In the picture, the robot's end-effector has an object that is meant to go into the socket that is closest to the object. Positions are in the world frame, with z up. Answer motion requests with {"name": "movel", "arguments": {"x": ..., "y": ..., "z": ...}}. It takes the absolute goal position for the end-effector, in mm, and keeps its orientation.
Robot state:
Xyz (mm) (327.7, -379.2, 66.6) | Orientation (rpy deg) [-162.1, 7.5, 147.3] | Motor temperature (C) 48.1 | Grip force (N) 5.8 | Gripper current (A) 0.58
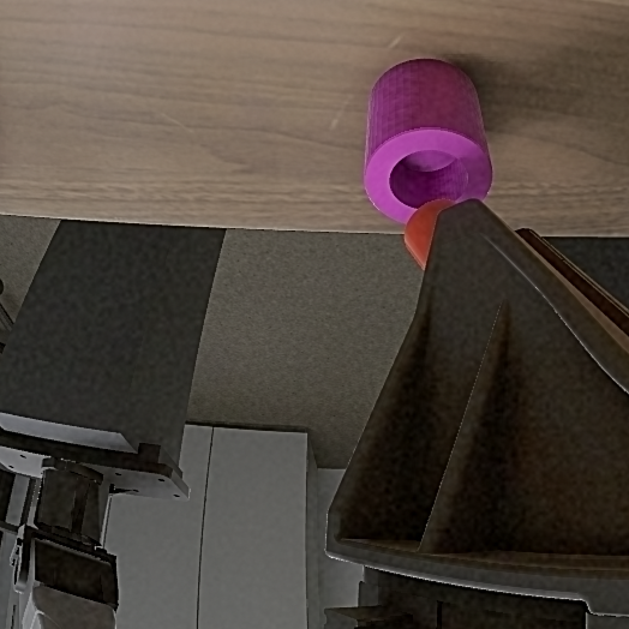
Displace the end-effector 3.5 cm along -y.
{"name": "movel", "arguments": {"x": 327.7, "y": -414.2, "z": 66.6}}

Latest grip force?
5.8 N

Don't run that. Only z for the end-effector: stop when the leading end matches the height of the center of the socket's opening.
{"name": "movel", "arguments": {"x": 327.7, "y": -379.2, "z": 47.6}}
